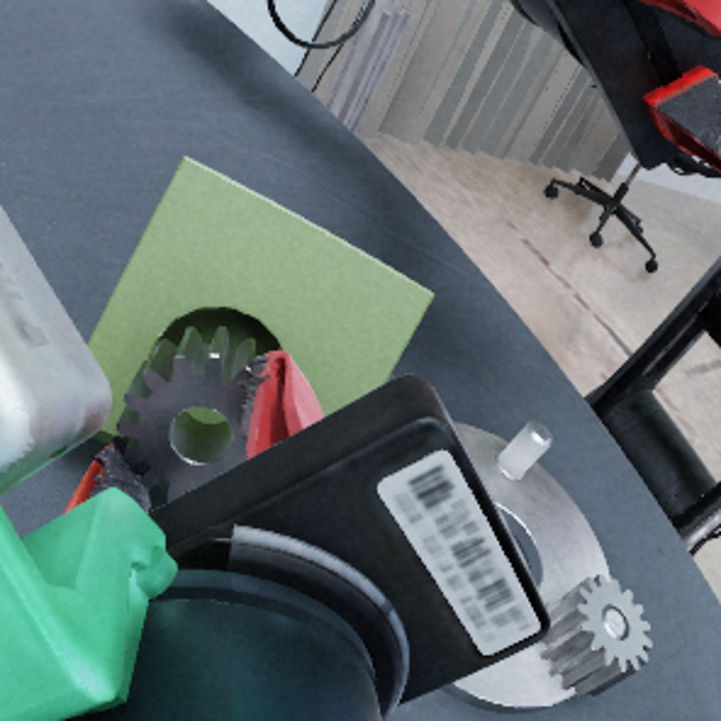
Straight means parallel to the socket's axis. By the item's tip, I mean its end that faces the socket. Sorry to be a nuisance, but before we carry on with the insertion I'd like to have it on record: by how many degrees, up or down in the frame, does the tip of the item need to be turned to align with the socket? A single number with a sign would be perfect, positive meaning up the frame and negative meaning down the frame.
-11.0°
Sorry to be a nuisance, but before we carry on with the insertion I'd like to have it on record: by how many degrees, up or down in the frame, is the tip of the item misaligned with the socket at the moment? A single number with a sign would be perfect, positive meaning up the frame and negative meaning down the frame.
+11.0°
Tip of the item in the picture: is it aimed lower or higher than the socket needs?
higher
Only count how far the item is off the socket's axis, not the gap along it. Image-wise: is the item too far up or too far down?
Too far down
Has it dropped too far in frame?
Yes
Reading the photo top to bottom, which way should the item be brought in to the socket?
Toward the top
